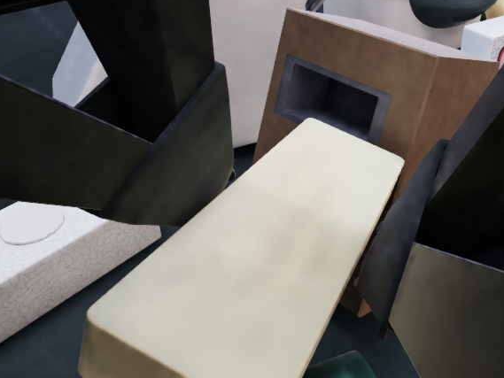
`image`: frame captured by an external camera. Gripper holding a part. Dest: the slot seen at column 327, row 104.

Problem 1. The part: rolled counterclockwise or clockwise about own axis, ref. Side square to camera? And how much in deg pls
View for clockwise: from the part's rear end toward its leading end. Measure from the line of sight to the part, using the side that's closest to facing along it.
Counterclockwise, 14°
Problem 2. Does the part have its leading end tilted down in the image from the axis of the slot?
No
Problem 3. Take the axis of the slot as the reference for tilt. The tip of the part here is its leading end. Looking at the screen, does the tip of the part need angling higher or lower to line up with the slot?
Lower
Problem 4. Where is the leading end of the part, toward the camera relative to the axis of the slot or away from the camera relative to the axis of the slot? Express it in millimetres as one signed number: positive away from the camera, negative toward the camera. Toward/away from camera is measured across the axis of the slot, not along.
-12.0
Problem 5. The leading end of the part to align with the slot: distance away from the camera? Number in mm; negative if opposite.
12.0
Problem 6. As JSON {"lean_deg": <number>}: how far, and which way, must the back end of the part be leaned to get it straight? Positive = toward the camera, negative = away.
{"lean_deg": -18}
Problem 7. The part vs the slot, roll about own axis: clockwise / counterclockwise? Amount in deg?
Clockwise, 8°
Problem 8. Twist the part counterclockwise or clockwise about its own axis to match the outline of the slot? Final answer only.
Counterclockwise
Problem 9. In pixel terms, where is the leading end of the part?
(350, 154)
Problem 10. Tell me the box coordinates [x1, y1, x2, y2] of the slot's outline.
[283, 62, 378, 150]
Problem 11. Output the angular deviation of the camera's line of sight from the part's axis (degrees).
28°
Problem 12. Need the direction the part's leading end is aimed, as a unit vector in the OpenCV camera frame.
[0.33, -0.32, 0.89]
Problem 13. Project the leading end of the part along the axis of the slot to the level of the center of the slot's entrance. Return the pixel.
(368, 151)
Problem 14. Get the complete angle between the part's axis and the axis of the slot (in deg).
25°
